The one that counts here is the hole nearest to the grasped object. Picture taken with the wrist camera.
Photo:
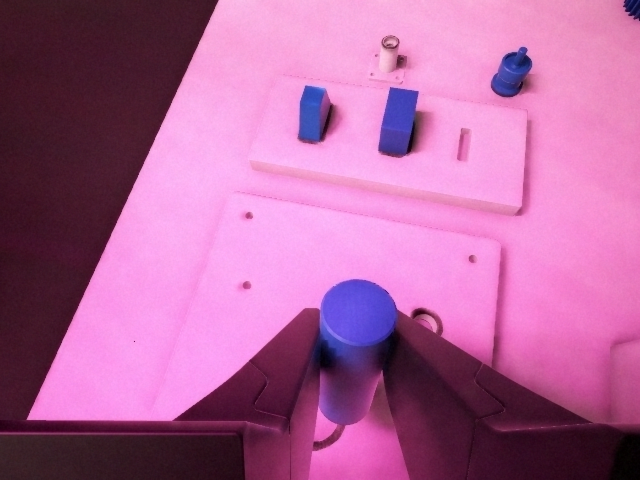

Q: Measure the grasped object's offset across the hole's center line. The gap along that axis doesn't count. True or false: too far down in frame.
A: False

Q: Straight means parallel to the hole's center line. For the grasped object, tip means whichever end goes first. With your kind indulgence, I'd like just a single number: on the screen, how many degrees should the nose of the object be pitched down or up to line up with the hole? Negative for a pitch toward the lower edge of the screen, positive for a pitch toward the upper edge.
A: +18°

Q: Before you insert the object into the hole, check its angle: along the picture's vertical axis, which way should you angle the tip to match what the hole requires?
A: Up

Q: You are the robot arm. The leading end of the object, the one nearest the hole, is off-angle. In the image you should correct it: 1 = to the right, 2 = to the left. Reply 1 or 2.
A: 1

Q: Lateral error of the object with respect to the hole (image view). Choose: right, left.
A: Right

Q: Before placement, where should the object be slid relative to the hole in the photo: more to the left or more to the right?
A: It should be slid more to the left.
